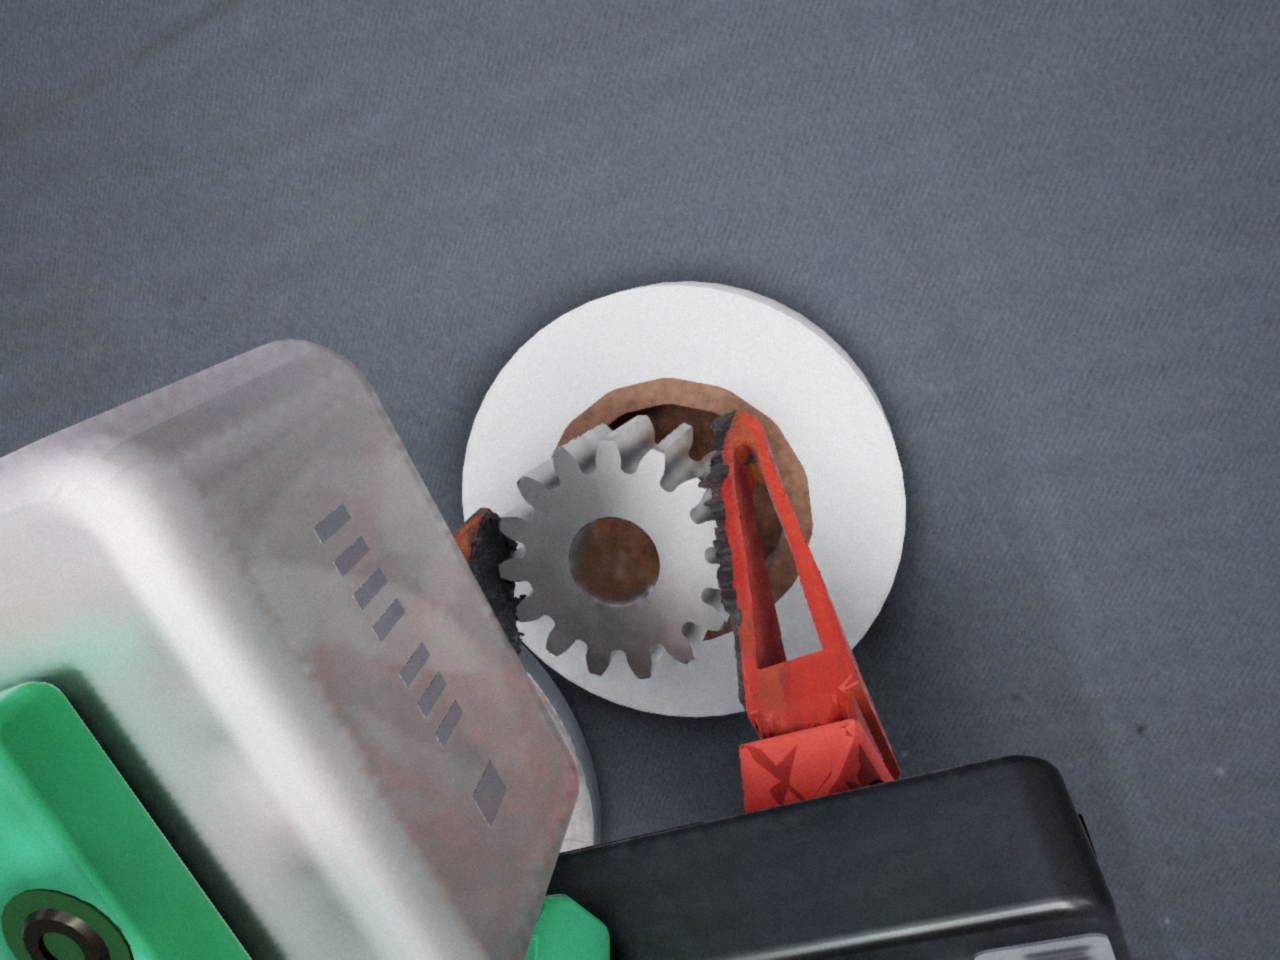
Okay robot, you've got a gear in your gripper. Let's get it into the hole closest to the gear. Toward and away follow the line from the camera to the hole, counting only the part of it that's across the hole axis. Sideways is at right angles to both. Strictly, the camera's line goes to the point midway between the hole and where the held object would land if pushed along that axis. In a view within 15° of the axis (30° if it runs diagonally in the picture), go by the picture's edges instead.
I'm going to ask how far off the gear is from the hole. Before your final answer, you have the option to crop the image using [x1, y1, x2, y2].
[370, 330, 890, 850]
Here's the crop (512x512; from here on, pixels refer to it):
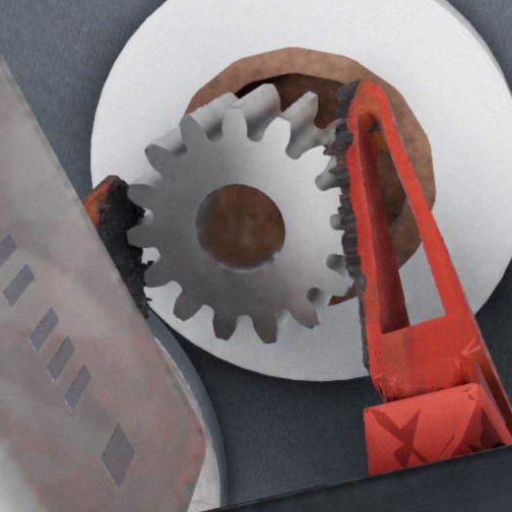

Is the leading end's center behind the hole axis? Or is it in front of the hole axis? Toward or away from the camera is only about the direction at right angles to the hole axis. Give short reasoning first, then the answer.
Leading end at (273, 190), hole at (298, 181)
Gap along the axis ≈ 21.2 mm
Pushed straight in, it lands at (291, 162)
Its miss has a component of 13.4 px toward the viewer
Scale that way ≈ 4.33 px/mm
Offset = 13.4 / 4.33 = 3.1 mm
=> In front

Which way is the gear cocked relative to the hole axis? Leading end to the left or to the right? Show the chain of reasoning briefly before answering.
Leading end at (273, 190)
20 mm back along its center line: (247, 220)
If it were straight, that would be at (251, 223)
The difference has a component of 5.4 px to the left
At about 5.7 px/mm, that's 5.4 / 5.7 = 0.9 mm
Its rear end leans asin(0.9 / 20) = 3° that way, so its leading end points to the right
=> Right

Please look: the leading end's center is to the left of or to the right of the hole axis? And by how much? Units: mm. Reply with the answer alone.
Left, 3.5 mm
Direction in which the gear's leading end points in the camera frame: [0.23, -0.22, 0.95]
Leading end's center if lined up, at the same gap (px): (280, 212)
